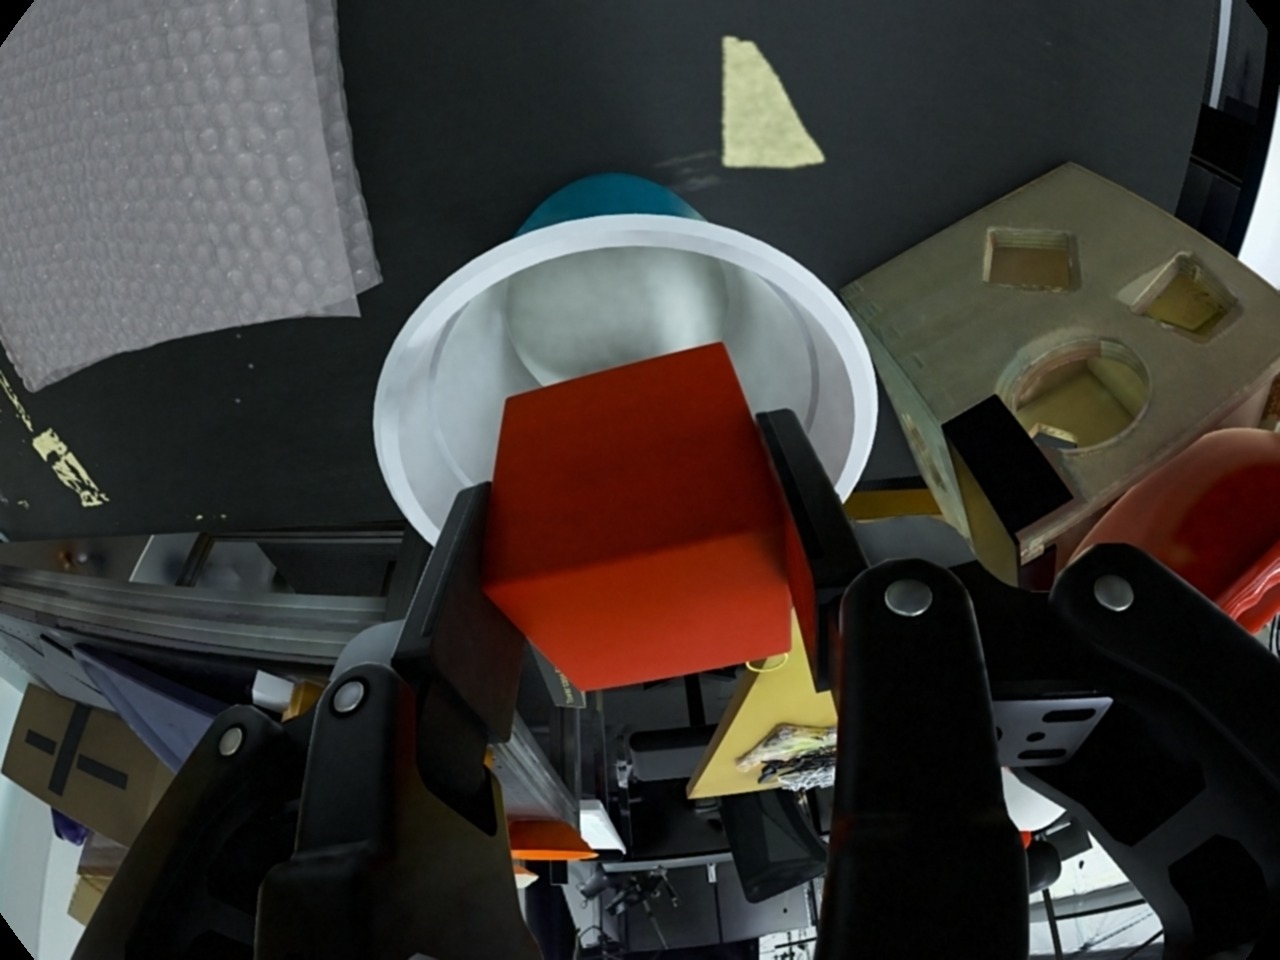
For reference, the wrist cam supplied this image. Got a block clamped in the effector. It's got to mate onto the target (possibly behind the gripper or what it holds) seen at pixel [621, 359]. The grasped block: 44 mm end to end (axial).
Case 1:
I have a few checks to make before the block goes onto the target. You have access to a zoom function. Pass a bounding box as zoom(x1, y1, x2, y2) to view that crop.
zoom(410, 330, 840, 760)
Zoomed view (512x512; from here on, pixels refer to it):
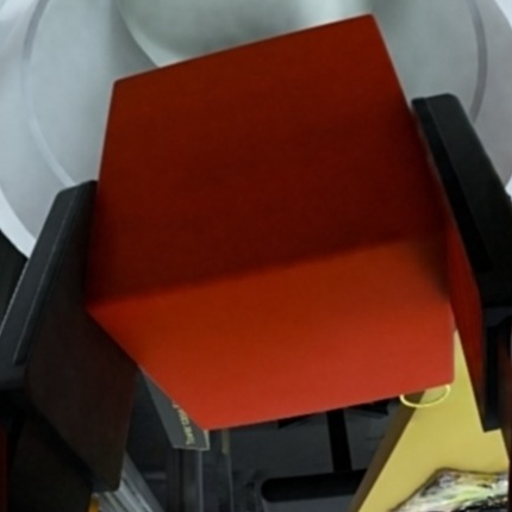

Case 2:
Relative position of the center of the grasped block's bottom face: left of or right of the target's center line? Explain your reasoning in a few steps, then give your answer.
Leading end at (272, 139), target at (251, 35)
Gap along the axis ≈ 29.0 mm
Pushed straight on, it lands at (262, 50)
Its miss has a component of 9.5 px right
Scale that way ≈ 4.67 px/mm
Offset = 9.5 / 4.67 = 2.0 mm
=> Right

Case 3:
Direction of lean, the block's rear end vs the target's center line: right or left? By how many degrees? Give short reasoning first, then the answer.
Leading end at (272, 139)
30 mm back along its center line: (288, 275)
If it were straight, that would be at (286, 273)
The difference has a component of 1.7 px right
At about 6.71 px/mm, that's 1.7 / 6.71 = 0.3 mm
Its rear end leans asin(0.3 / 30) = 1° that way, so its leading end points left
=> Right, 1°

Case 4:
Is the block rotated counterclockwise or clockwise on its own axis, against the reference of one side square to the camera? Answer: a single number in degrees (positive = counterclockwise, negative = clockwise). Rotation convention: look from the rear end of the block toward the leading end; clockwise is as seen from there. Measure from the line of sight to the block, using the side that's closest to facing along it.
9

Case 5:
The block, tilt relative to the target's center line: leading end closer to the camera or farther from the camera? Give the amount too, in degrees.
Closer, 1°

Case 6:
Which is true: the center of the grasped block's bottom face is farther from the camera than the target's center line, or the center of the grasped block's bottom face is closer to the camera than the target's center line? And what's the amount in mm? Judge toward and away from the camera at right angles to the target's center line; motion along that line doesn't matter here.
Farther, 4.2 mm

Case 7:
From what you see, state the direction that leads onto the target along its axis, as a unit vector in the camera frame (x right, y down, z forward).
[-0.07, -0.71, 0.70]

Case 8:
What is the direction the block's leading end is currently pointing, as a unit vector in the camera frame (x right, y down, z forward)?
[-0.08, -0.72, 0.69]
